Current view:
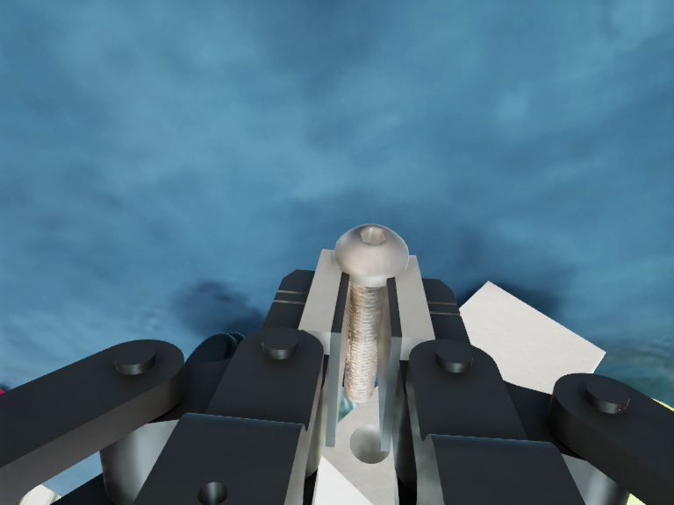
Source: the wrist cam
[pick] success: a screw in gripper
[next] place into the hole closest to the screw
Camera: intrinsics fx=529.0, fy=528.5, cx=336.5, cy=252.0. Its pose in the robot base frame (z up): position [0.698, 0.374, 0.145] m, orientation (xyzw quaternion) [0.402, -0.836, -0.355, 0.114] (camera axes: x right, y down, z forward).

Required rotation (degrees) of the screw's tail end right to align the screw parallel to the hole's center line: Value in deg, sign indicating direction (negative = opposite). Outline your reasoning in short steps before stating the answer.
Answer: Leading end at (358, 391)
50 mm back along its center line: (371, 253)
If it were straight, that would be at (373, 254)
The difference has a component of 2.3 px left
At about 5.09 px/mm, that's 2.3 / 5.09 = 0.5 mm
Its tail end leans asin(0.5 / 50) = 1° that way, so its leading end points right
Answer: 1
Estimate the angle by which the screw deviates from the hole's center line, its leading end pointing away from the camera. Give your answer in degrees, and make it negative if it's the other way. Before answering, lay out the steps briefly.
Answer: If it were straight, the screw would be seen about 32° from end-on
It's seen about 32° from end-on
Its tail end leans 32 - 32 = 0°
Answer: 0
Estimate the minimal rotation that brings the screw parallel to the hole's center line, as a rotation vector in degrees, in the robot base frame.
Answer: [0, 0, -1]
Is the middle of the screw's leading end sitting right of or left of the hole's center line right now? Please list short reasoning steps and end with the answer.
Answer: Leading end at (358, 391), hole at (370, 443)
Gap along the axis ≈ 23.8 mm
Pushed straight in, it lands at (353, 435)
Its miss has a component of 17.4 px left
Scale that way ≈ 3.45 px/mm
Offset = 17.4 / 3.45 = 5.0 mm
Answer: Left
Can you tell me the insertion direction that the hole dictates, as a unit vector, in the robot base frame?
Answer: [-0.74, 0.68, 0.00]
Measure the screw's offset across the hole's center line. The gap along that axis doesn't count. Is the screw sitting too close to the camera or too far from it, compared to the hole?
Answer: Too far
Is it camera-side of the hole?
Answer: No.
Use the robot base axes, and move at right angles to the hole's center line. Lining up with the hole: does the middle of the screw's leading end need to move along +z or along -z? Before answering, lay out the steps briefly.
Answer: Move right ≈ 5.0 mm, along [-0.68, -0.74, 0.06]
Move farther from the camera ≈ -1.6 mm, along [-0.04, -0.05, -1.00]
z: 5.0 × 0.06 + -1.6 × -1.0 = 1.9 mm
Answer: +z
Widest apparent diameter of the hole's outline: 42 px
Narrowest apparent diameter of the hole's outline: 39 px
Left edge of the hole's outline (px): (349, 440)
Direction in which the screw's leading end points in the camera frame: [-0.02, 0.73, 0.69]
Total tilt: 1°
